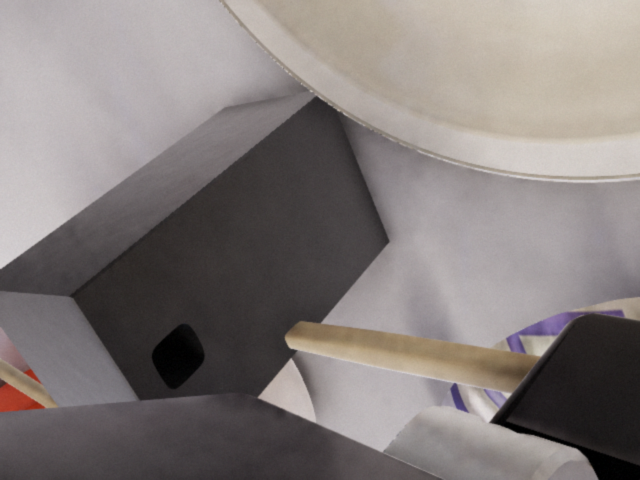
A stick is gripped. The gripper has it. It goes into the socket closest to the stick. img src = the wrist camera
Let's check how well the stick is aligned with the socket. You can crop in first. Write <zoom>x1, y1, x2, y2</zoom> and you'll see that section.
<zoom>30, 130, 380, 480</zoom>
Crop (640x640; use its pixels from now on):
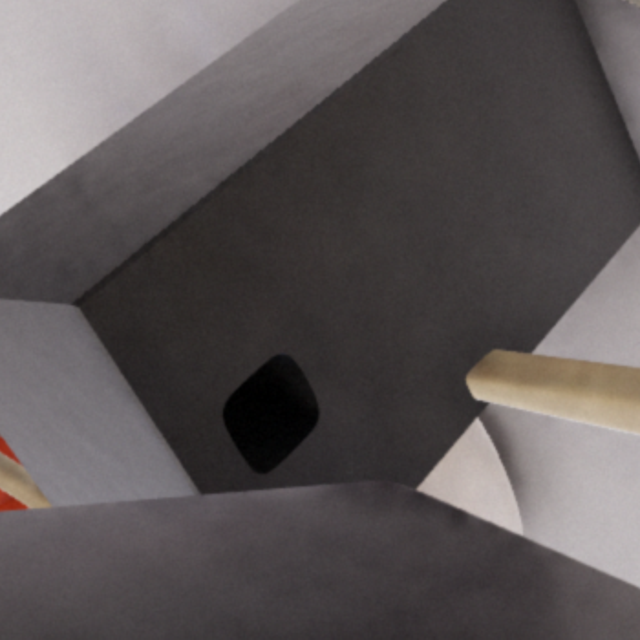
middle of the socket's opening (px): [272, 413]
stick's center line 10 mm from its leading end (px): [552, 385]
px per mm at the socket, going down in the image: 10.1
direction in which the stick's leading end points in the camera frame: [-0.68, -0.02, 0.73]
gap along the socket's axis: 16.3 mm
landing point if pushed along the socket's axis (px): [374, 362]

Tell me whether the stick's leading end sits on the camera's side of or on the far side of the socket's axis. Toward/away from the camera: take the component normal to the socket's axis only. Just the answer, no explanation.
far side

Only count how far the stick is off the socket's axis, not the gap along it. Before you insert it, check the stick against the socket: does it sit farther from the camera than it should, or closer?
Farther

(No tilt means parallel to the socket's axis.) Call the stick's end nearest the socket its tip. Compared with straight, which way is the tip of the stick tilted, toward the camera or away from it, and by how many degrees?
Away from the camera, 6°
